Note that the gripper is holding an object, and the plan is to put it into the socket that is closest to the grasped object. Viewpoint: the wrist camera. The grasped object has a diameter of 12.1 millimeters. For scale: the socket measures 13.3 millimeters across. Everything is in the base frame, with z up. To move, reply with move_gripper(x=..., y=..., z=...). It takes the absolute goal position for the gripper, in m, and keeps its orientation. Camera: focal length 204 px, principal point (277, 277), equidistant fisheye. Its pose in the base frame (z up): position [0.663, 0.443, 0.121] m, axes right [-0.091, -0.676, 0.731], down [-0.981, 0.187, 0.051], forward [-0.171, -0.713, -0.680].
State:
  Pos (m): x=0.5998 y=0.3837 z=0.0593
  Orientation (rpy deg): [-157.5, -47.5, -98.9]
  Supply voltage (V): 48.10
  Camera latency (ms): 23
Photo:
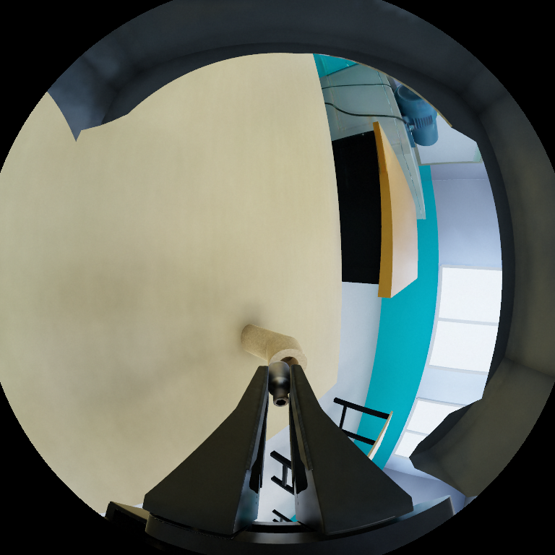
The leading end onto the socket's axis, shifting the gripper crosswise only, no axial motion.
move_gripper(x=0.5908, y=0.3782, z=0.0638)
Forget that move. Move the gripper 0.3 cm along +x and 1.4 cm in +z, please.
move_gripper(x=0.6028, y=0.3837, z=0.0733)
